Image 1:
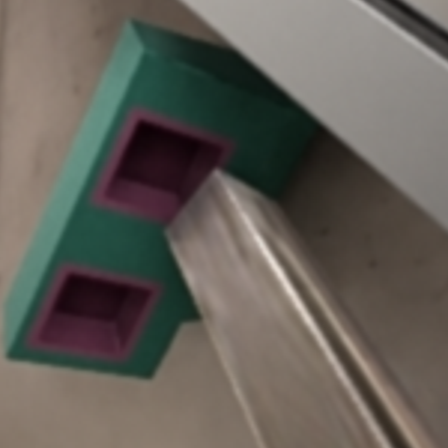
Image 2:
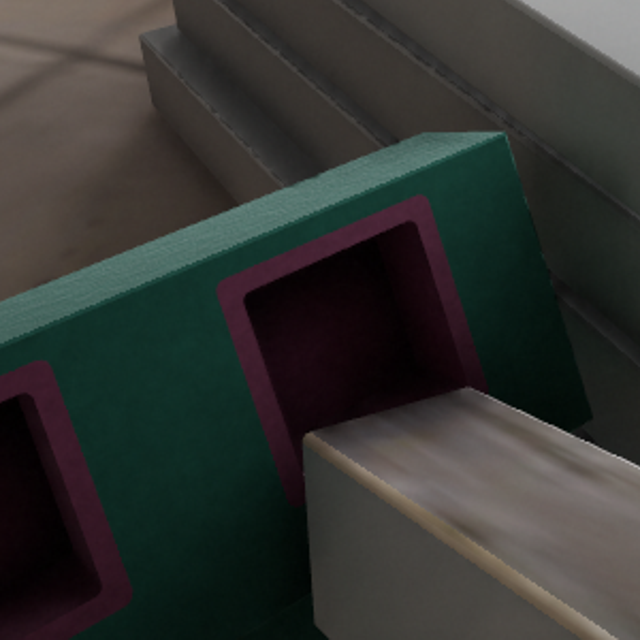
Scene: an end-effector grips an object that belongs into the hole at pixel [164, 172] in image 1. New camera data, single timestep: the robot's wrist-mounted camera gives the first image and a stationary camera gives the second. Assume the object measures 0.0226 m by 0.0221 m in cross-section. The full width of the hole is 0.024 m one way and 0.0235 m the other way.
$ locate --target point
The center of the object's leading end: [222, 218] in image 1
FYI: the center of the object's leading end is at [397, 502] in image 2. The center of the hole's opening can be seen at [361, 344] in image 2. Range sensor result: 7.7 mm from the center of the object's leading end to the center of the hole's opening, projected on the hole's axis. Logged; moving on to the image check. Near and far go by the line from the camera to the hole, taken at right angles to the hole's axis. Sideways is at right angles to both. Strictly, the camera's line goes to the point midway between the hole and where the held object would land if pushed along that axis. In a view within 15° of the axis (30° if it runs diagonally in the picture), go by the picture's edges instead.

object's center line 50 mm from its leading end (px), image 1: [292, 341]
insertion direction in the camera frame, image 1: [-0.38, -0.48, 0.79]
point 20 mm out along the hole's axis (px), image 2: [434, 369]
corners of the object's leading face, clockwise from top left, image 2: [301, 434], [473, 385], [485, 564], [315, 630]
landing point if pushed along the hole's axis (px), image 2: [371, 487]
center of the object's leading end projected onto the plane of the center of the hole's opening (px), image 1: [215, 203]

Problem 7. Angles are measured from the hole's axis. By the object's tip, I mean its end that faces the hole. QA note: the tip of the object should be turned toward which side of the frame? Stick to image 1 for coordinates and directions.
Right

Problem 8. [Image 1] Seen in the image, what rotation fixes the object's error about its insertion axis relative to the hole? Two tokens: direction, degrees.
anticlockwise 13

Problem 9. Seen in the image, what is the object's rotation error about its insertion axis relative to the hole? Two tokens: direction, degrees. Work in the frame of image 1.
clockwise 13

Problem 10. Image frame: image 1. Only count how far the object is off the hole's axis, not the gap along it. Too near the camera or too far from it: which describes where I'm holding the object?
Too far from it.

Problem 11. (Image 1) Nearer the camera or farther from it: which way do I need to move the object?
Nearer the camera.

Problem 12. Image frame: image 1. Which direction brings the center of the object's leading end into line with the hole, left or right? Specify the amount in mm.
left, 8.8 mm

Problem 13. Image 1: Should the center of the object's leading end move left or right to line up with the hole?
left

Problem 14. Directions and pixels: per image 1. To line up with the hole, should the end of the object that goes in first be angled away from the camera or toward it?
away

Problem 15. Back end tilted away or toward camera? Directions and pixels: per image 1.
away

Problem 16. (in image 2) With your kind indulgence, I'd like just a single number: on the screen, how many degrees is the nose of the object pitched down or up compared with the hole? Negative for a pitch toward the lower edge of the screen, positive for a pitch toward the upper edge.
+3°

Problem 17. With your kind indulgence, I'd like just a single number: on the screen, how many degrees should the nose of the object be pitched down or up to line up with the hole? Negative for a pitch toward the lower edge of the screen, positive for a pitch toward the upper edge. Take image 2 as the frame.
-3°
